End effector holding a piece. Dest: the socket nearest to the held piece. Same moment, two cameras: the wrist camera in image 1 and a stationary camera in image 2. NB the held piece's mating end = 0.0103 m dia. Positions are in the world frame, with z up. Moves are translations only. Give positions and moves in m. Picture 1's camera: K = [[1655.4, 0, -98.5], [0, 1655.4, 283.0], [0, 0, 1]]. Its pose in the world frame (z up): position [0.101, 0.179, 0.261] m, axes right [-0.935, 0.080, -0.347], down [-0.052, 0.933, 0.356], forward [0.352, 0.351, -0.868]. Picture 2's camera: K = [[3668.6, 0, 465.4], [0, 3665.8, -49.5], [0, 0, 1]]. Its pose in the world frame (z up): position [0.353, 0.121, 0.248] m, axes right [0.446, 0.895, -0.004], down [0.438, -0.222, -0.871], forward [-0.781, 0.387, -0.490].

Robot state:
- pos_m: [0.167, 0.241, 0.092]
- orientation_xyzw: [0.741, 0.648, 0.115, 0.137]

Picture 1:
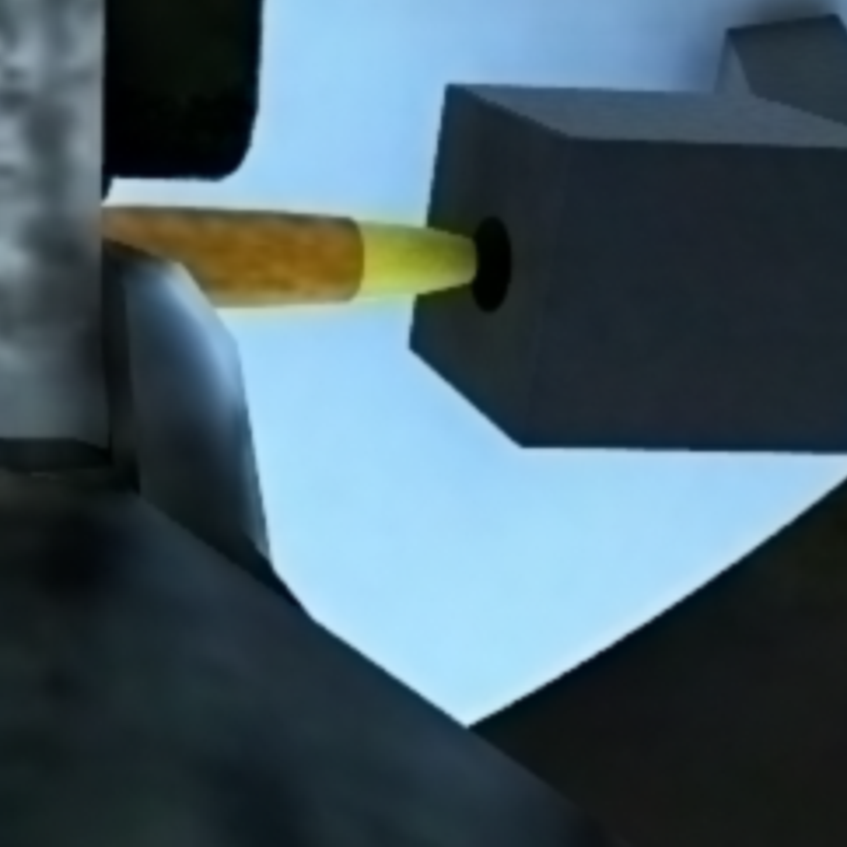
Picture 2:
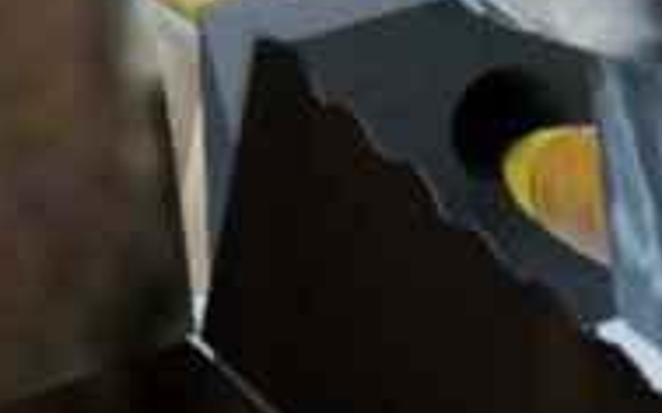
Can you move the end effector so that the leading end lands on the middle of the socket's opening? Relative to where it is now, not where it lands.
[-0.002, -0.001, 0.003]
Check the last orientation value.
[0.741, 0.648, 0.115, 0.137]
